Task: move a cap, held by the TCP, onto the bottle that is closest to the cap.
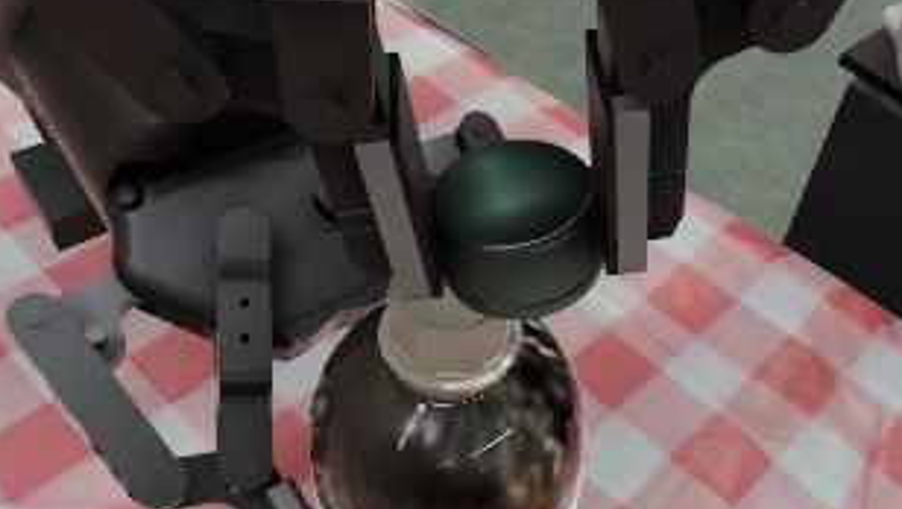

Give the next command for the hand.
Tilt the cap's back end 10 degrees right, pivoting on its lower end. Move the cap 12.9 mm left. Then slide it straight on.
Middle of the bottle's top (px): (452, 283)
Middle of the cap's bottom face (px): (523, 259)
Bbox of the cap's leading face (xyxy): [443, 204, 603, 321]
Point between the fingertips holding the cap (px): (517, 225)
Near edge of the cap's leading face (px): (521, 321)
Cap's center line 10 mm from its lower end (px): (517, 220)
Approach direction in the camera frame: [-0.13, 0.62, 0.77]
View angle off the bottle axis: 40 degrees
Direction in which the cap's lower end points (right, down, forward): [0.04, 0.65, 0.76]
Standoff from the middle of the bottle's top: 8.3 mm
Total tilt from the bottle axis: 10 degrees
